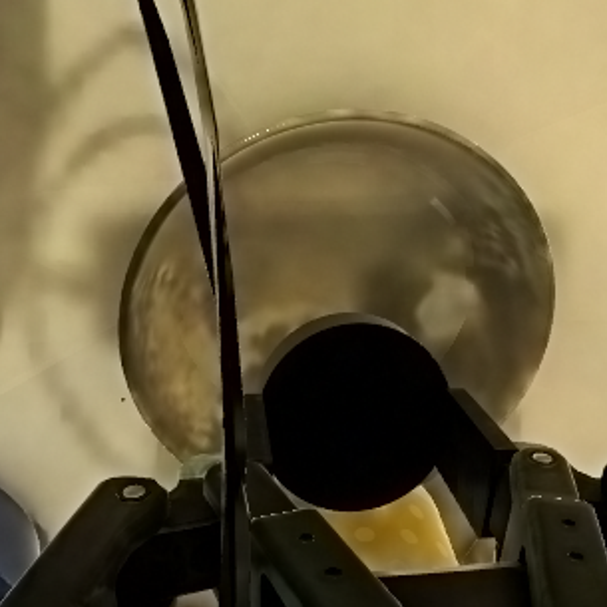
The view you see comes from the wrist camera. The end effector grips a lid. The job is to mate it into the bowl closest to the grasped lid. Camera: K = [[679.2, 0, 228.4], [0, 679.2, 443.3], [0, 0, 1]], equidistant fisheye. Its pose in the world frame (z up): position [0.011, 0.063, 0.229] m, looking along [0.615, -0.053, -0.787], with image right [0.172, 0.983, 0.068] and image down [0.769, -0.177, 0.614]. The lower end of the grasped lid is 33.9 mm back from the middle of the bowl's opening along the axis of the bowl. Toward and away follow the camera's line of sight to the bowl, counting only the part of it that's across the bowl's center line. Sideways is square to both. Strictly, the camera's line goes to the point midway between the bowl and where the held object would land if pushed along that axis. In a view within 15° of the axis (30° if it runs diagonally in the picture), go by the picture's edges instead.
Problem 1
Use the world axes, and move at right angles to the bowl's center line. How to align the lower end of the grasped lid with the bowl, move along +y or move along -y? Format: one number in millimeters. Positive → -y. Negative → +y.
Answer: -8

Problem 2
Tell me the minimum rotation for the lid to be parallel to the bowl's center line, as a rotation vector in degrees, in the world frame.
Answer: [-1, 17, 0]

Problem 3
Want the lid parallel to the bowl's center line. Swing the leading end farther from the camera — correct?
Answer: No

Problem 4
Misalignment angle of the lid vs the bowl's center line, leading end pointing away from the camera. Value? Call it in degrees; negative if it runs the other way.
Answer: +17

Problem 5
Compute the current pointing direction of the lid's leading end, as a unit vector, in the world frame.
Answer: [0.29, 0.01, -0.96]

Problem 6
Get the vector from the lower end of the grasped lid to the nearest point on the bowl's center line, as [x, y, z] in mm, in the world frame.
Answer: [1.3, 8.4, 0.0]

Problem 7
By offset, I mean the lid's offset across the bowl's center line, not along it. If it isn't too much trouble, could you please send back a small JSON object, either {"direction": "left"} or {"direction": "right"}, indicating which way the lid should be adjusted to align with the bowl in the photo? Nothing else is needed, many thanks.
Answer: {"direction": "right"}

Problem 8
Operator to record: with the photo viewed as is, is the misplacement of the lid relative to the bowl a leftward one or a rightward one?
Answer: Leftward

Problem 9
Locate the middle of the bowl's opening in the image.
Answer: (350, 339)

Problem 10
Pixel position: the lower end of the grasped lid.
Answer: (347, 403)

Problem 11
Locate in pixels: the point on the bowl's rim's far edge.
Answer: (406, 487)

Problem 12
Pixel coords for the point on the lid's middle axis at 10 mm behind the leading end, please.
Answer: (353, 416)

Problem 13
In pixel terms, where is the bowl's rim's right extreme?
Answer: (548, 262)

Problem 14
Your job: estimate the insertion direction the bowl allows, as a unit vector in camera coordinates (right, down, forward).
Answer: [-0.07, -0.61, 0.79]

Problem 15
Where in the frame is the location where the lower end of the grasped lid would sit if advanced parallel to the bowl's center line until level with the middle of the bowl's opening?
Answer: (323, 340)
